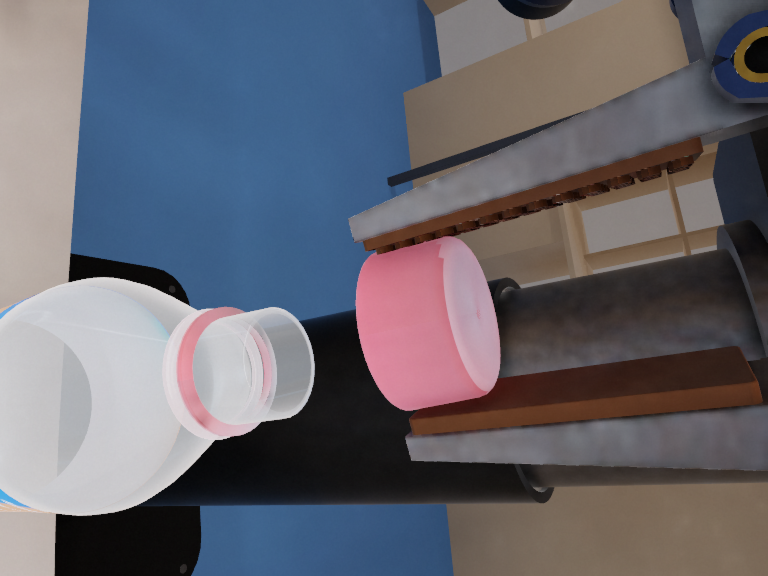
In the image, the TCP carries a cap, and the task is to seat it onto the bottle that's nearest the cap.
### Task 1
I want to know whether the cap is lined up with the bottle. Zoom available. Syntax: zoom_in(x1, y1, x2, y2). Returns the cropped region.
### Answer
zoom_in(130, 100, 530, 500)
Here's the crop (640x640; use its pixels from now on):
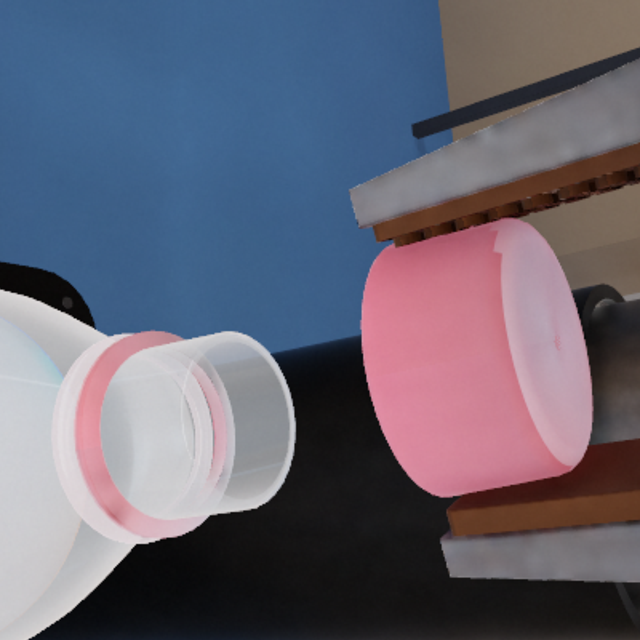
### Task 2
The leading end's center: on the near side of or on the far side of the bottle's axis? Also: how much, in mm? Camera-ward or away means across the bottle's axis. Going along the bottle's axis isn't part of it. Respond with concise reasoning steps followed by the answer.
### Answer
Leading end at [425, 367], bottle at [241, 419]
Gap along the axis ≈ 33.2 mm
Pushed straight on, it lands at [221, 404]
Its miss has a component of 17.0 px to the near side
Scale that way ≈ 4.62 px/mm
Offset = 17.0 / 4.62 = 3.7 mm
Final answer: 3.7 mm to the near side
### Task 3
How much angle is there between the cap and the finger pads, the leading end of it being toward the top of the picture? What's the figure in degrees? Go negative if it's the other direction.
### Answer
0
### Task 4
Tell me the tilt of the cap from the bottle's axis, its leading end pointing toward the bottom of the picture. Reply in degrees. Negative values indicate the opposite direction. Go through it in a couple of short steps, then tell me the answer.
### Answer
Leading end at [425, 367]
10 mm back along its center line: [500, 351]
If it were straight, that would be at [499, 354]
The difference has a component of 2.1 px toward the top of the picture
At about 8.44 px/mm, that's 2.1 / 8.44 = 0.2 mm
Its rear end leans asin(0.2 / 10) = 1° that way, so its leading end points toward the bottom of the picture
Final answer: 1
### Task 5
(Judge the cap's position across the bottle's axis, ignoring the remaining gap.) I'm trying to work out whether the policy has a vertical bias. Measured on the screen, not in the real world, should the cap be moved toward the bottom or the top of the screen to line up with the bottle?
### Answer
Bottom
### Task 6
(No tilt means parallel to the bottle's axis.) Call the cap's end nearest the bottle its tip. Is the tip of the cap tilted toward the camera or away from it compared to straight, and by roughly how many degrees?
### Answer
Toward the camera, 2°
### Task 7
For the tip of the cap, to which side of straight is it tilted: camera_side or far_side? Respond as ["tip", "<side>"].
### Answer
["tip", "camera_side"]
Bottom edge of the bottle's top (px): [255, 509]
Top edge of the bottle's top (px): [227, 330]
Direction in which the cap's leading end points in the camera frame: [-0.88, 0.22, 0.42]
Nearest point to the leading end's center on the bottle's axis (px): [441, 384]
